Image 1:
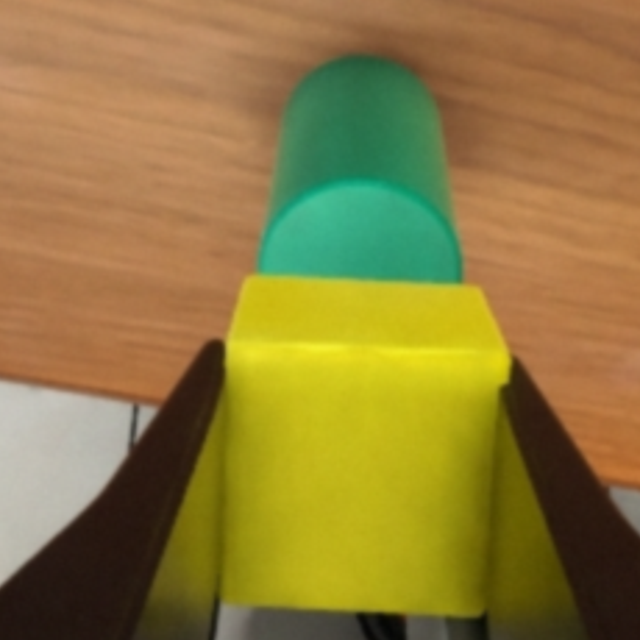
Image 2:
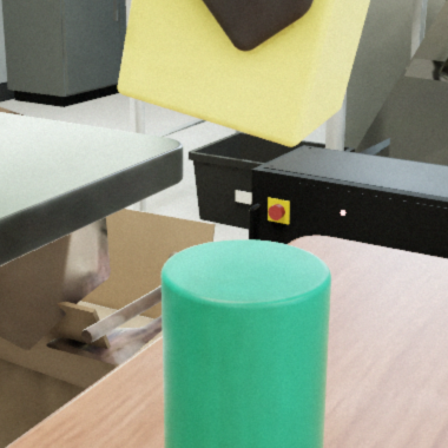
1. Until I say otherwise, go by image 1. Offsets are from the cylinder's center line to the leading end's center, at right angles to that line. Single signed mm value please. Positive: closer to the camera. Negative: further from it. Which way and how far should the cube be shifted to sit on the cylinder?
2.4

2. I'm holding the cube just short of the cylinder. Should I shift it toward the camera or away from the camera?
I should shift it toward the camera.

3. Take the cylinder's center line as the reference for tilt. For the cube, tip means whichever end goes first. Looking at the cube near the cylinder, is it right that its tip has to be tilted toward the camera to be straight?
Yes
